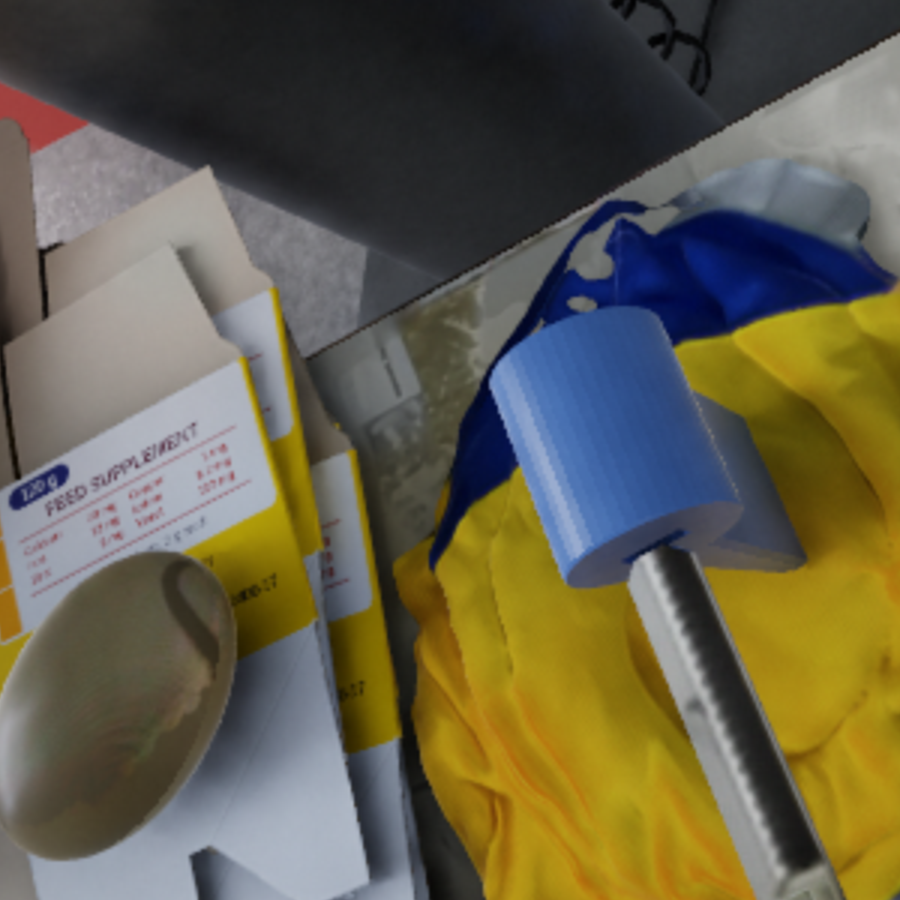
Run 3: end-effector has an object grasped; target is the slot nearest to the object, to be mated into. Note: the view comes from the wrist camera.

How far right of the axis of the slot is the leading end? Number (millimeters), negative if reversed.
-0.5
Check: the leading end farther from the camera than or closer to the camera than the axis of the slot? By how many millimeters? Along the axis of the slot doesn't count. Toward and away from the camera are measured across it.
Closer, 7.5 mm
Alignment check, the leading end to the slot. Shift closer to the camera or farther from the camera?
Farther
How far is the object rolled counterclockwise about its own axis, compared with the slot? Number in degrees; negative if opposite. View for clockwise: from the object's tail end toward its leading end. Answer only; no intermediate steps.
+1
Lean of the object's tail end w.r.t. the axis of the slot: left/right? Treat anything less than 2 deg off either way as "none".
none
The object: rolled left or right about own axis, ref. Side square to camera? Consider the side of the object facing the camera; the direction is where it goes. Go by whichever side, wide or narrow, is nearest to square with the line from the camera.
Left
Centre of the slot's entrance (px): [655, 546]
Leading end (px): [655, 552]
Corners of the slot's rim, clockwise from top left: [619, 561], [679, 528], [691, 531], [633, 563]
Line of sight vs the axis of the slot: 75 deg
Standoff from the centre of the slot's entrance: 2.8 mm
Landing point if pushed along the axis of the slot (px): [648, 535]
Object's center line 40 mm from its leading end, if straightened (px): [763, 817]
